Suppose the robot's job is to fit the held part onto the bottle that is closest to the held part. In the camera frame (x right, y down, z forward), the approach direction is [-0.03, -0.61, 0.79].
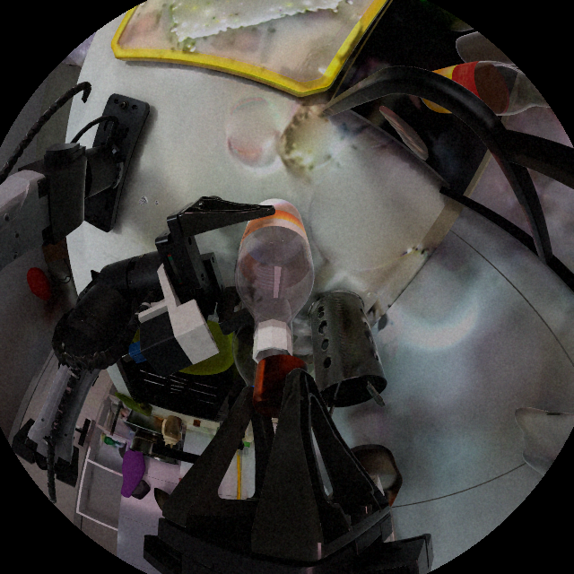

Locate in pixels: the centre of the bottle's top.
[272, 358]

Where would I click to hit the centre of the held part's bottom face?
[282, 370]

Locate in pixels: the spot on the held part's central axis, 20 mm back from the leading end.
[281, 403]

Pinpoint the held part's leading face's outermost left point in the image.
[256, 369]

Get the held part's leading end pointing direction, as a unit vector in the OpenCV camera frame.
[0.01, -0.56, 0.83]

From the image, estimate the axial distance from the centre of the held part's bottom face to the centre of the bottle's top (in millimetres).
8.4 mm

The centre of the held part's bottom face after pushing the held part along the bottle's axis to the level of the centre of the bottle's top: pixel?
[282, 357]

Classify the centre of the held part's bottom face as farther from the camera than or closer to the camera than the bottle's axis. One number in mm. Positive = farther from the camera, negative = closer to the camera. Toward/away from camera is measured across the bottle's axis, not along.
-0.9

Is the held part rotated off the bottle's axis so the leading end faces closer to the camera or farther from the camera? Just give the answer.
Farther

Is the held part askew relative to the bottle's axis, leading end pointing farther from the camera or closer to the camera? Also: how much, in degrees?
Farther, 4°

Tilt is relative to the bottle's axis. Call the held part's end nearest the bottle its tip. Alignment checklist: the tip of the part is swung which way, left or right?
right

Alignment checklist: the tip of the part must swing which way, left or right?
left

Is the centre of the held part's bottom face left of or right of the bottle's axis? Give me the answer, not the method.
Right

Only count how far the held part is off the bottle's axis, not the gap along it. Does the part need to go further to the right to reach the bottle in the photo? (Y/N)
N

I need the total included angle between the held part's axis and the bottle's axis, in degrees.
5°
